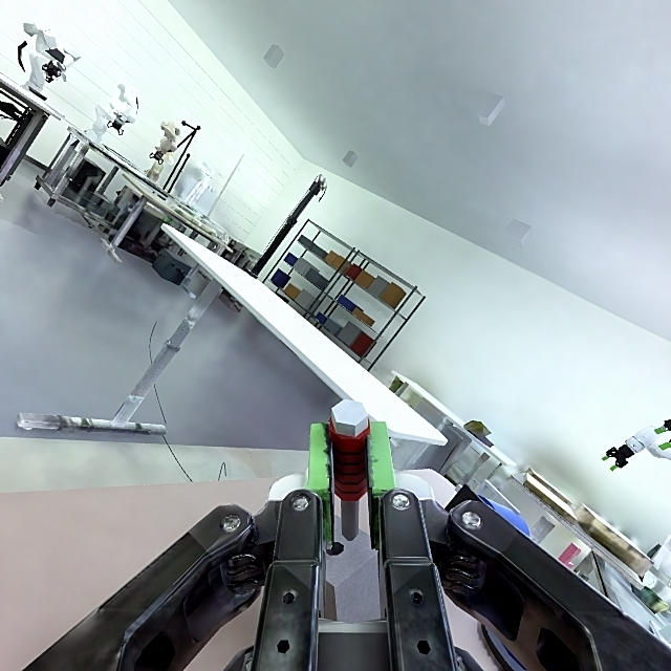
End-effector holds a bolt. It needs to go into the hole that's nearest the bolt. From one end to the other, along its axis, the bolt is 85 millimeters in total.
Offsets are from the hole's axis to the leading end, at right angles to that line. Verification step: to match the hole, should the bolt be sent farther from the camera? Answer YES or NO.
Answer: YES
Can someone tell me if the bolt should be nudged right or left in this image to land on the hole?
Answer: It should be nudged left.
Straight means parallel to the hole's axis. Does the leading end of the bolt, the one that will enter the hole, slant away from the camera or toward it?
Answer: away
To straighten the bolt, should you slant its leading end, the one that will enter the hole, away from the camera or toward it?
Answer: toward
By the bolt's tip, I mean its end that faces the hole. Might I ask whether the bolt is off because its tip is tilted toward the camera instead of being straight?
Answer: No
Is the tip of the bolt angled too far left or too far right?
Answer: Too far left
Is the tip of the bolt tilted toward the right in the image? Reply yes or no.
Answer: no
